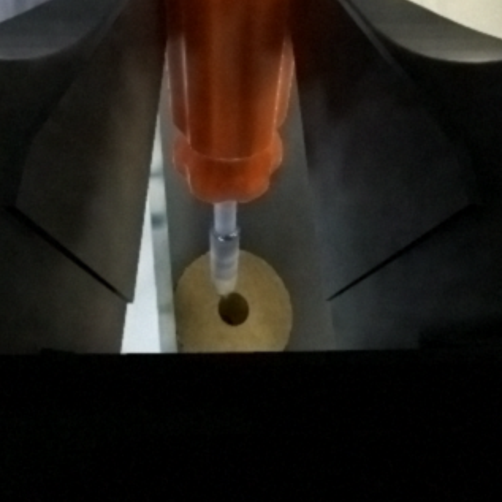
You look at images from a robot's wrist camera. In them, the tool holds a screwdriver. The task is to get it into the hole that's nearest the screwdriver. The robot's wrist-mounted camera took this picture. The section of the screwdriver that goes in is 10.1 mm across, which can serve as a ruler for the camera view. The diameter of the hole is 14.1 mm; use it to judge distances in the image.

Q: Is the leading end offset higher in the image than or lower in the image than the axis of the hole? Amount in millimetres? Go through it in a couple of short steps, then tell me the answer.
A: Leading end at (223,294), hole at (233,308)
Gap along the axis ≈ 26.6 mm
Pushed straight in, it lands at (209,317)
Its miss has a component of 10.6 px down in the image
Scale that way ≈ 2.4 px/mm
Offset = 10.6 / 2.4 = 4.4 mm
Answer: lower, 4.4 mm

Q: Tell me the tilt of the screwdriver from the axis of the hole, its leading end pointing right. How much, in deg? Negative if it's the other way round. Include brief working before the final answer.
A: Leading end at (223,294)
50 mm back along its center line: (224,240)
If it were straight, that would be at (254,242)
The difference has a component of 29.6 px left
At about 2.82 px/mm, that's 29.6 / 2.82 = 10.5 mm
Its tail end leans asin(10.5 / 50) = 12° that way, so its leading end points right
Answer: 12

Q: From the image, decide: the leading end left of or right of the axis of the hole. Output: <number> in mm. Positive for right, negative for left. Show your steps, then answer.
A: Leading end at (223,294), hole at (233,308)
Gap along the axis ≈ 26.6 mm
Pushed straight in, it lands at (209,317)
Its miss has a component of 23.5 px left
Scale that way ≈ 2.24 px/mm
Offset = 23.5 / 2.24 = 10.5 mm
Answer: -10.5

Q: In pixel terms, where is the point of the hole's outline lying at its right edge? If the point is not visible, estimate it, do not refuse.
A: (249,310)

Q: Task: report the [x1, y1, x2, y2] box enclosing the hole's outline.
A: [218, 292, 248, 325]

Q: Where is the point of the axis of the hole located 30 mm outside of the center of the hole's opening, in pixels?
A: (250,283)
